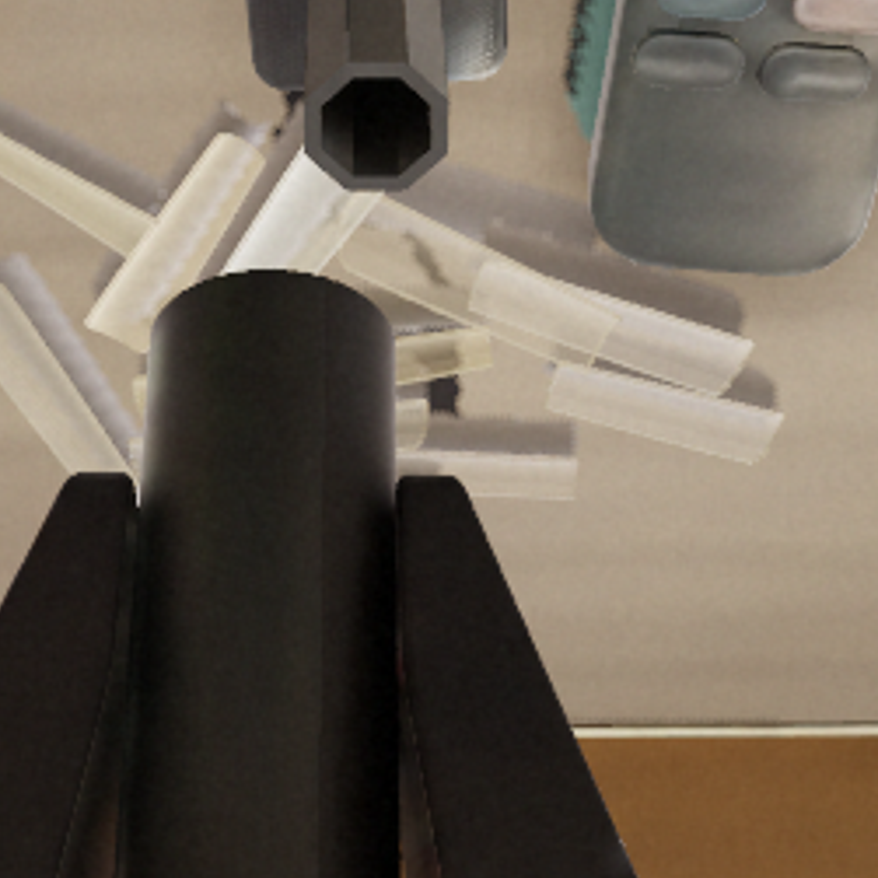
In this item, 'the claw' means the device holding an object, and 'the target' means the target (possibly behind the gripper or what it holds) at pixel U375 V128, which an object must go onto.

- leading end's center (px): (272, 348)
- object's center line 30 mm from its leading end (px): (261, 743)
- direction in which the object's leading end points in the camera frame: [0.02, -0.77, 0.63]
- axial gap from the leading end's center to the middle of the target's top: 33.2 mm
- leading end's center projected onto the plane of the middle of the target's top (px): (286, 127)
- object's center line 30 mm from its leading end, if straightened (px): (254, 642)
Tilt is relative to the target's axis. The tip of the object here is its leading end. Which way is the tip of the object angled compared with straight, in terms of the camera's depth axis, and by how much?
Toward the camera, 18°
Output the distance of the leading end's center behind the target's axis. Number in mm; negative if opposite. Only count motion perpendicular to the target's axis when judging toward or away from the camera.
+0.1
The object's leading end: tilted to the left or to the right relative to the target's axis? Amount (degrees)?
left, 1°
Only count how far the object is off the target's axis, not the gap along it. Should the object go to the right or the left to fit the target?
It should go to the right.
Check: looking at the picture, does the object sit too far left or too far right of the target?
Too far left
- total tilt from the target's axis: 18°
